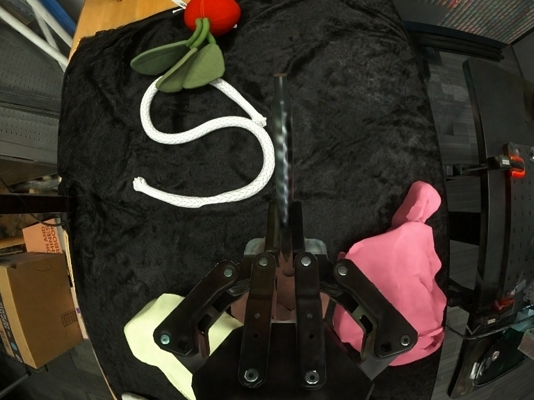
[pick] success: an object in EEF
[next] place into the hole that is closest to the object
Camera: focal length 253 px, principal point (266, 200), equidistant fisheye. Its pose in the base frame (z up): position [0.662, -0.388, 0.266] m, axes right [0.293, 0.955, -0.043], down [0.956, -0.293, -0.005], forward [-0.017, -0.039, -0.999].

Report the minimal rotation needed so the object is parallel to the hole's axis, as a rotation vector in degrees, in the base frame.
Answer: [-9, -18, -5]

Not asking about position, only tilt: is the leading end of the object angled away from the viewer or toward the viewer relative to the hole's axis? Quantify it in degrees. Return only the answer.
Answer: Away, 20.8°

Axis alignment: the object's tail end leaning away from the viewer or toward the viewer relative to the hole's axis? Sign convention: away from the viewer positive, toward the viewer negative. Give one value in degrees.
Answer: -20.8

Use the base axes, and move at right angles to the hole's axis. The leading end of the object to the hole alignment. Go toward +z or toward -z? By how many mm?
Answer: -z, 4 mm

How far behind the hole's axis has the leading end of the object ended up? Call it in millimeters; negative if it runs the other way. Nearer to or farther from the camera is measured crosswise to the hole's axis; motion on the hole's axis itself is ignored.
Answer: -4

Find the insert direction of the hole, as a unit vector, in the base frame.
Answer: [0.86, -0.33, -0.39]

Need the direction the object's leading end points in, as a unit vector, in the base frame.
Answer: [0.71, -0.17, -0.68]

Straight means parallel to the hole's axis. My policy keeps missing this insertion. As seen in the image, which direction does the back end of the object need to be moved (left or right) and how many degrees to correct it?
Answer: Right, 3.6 degrees

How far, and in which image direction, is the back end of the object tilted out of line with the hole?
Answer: 3.6° to the left
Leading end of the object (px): (286, 261)
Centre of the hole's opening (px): (289, 272)
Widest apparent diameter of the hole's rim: 14 px
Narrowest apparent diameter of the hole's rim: 9 px
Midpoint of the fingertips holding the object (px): (285, 209)
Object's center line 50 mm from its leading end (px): (285, 219)
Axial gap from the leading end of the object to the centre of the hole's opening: 15 mm
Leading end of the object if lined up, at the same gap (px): (290, 258)
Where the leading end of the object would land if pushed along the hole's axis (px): (285, 275)
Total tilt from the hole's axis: 21.0°
